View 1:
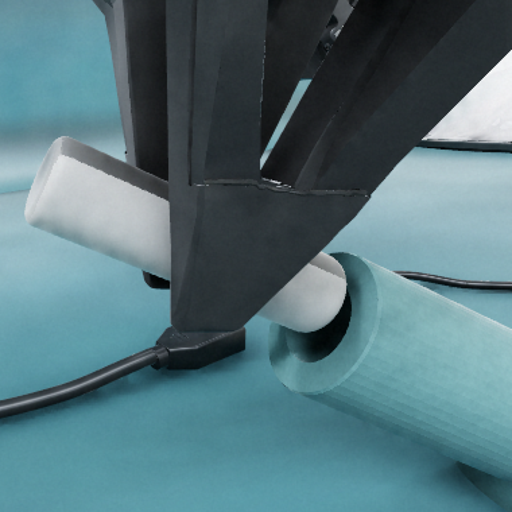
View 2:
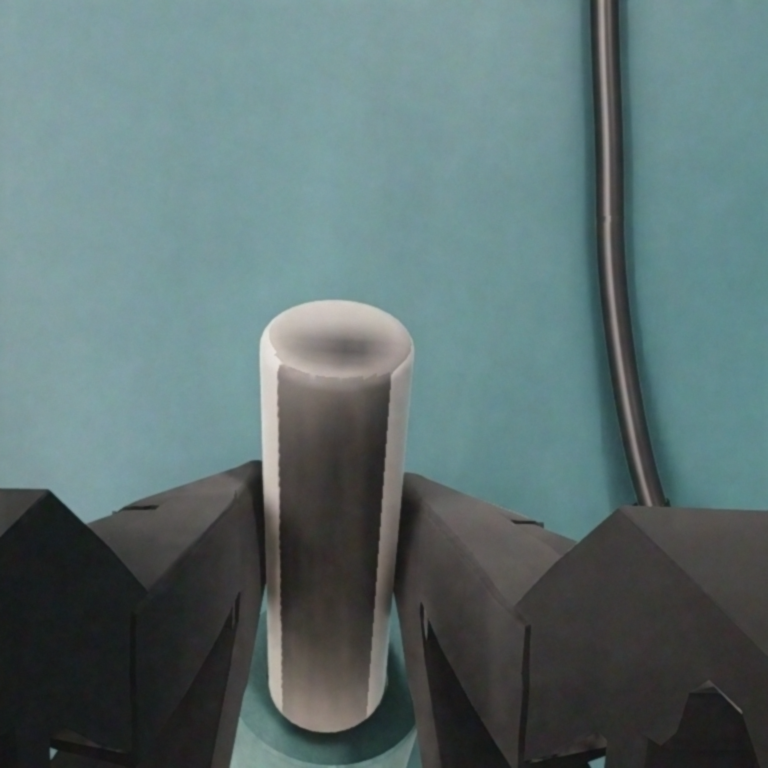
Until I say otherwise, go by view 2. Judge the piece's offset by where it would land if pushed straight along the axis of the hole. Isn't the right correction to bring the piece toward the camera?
No

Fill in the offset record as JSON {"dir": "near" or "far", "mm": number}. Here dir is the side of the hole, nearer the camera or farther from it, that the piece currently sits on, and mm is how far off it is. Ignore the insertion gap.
{"dir": "near", "mm": 4.5}

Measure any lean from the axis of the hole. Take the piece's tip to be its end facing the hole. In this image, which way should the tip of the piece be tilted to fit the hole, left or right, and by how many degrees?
Left, 6 degrees

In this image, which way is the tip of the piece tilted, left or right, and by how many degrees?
Right, 6 degrees
